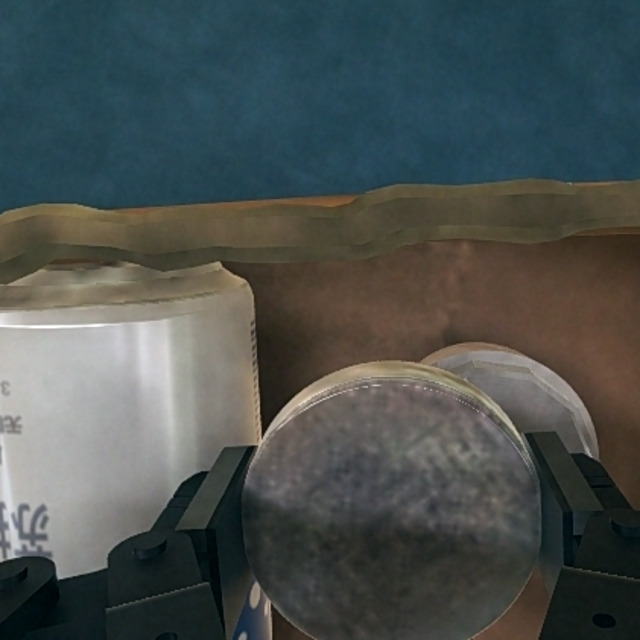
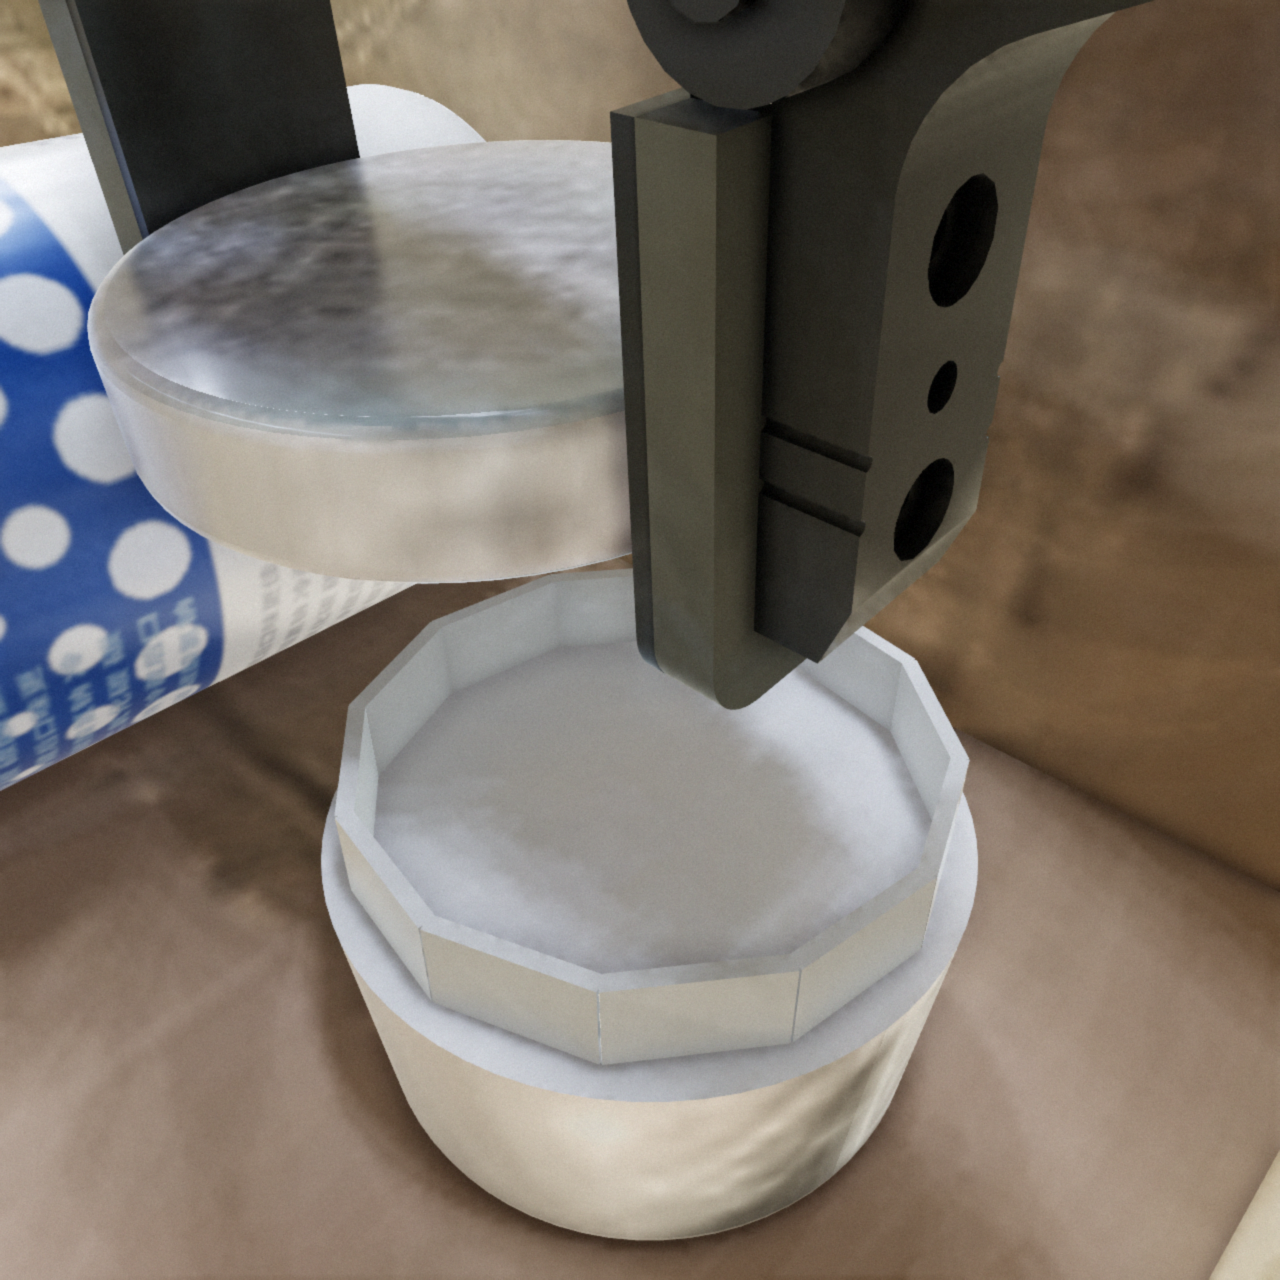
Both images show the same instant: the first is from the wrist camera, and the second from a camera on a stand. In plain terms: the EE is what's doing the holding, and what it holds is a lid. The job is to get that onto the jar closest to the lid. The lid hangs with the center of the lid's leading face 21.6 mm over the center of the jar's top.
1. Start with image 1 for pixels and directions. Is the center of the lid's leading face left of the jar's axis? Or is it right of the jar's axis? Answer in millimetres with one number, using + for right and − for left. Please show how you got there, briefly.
Leading end at (391, 495), jar at (490, 474)
Gap along the axis ≈ 21.6 mm
Pushed straight on, it lands at (393, 457)
Its miss has a component of 93.6 px left
Scale that way ≈ 4.35 px/mm
Offset = 93.6 / 4.35 = 21.5 mm
So: -21.5
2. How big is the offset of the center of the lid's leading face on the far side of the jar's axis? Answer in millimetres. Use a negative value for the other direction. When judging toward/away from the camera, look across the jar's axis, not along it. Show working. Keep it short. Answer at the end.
Image 1: leading end at (391, 495), jar at (490, 474)
Image 2: leading end at (491, 385), jar at (650, 731)
Let g be the gap along the axis, d the offset away from image 1's camera, and s the offset to the right in image 1
s ≈ -21.5 mm
In image 1 it looks -1.7 mm out along the axis: 0.37 g + 0.91 d + 0.16 s = -1.7
In image 2 it looks 28.4 mm out along the axis: 0.76 g - 0.53 d - 0.39 s = 28.4
Solving: g = 21.6 mm, d = -6.9 mm
So: -6.9
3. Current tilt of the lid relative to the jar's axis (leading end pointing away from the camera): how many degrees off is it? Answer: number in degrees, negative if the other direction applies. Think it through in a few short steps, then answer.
If it were straight, the lid would be seen about 23° from end-on
It's seen about 26° from end-on
Its tail end leans 26 - 23 = 3° away from the camera, so its leading end points towards the camera
So: -3
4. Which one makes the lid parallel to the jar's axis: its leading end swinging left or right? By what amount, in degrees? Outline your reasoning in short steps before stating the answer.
Leading end at (391, 495)
10 mm back along its center line: (391, 520)
If it were straight, that would be at (390, 516)
The difference has a component of 0.4 px right
At about 5.36 px/mm, that's 0.4 / 5.36 = 0.1 mm
Its tail end leans asin(0.1 / 10) = 1° that way, so its leading end points left
So: right, 1 degree
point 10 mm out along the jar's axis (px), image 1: (496, 491)
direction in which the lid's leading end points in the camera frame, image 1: [0.01, -0.16, 0.99]
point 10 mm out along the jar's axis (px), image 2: (650, 630)
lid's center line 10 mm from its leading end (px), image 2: (475, 267)
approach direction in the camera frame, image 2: [0.00, 0.81, 0.59]
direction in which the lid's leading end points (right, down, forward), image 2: [0.04, 0.77, 0.64]
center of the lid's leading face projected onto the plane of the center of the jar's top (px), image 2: (510, 601)
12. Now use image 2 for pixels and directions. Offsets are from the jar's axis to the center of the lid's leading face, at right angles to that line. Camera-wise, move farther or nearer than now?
Nearer
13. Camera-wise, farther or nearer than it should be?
Farther
